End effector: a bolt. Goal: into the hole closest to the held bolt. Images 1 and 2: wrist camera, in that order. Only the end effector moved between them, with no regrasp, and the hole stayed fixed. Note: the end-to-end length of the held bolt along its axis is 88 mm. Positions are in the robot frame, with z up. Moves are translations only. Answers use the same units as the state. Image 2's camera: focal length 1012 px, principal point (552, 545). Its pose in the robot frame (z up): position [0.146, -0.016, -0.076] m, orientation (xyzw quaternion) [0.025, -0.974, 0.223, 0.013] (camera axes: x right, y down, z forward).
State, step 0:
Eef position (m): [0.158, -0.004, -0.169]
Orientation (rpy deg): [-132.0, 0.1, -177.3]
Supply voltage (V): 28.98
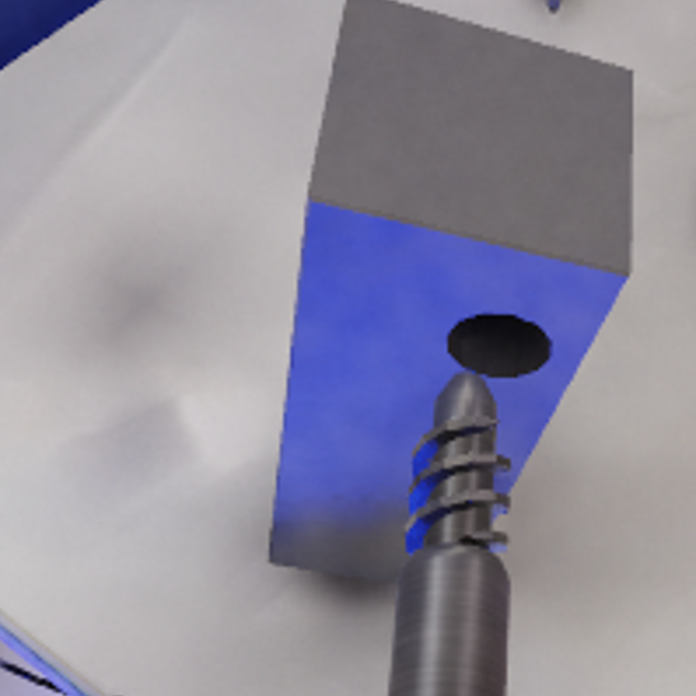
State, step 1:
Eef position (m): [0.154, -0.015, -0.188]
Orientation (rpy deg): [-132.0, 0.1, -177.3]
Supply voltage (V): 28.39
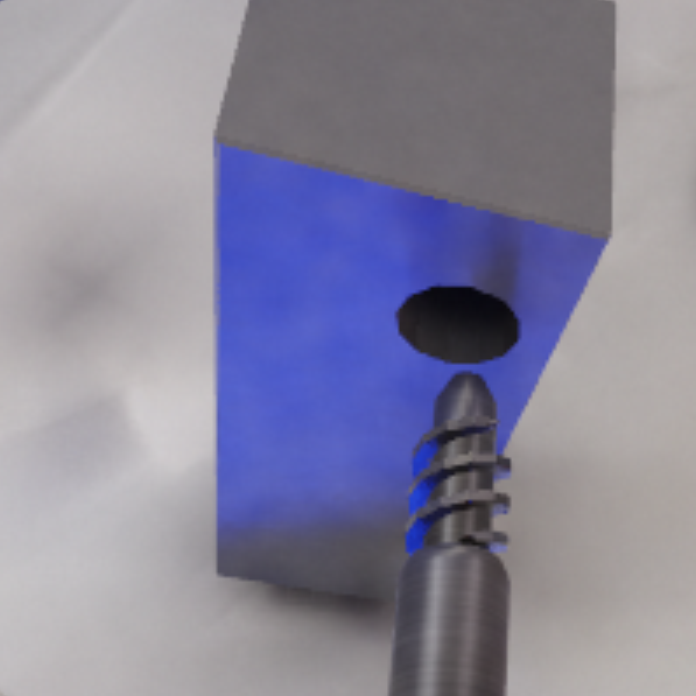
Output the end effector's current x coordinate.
0.154
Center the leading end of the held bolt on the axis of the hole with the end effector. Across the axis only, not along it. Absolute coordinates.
[0.155, -0.015, -0.182]
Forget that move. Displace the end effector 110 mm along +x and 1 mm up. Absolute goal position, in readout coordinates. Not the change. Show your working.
Now at [0.154, -0.015, -0.188]
Move by [0.110, 0.000, 0.001]
x: 0.154 + 0.110 = 0.264
y: -0.015 + 0.000 = -0.015
z: -0.188 + 0.001 = -0.187
=> [0.264, -0.015, -0.187]
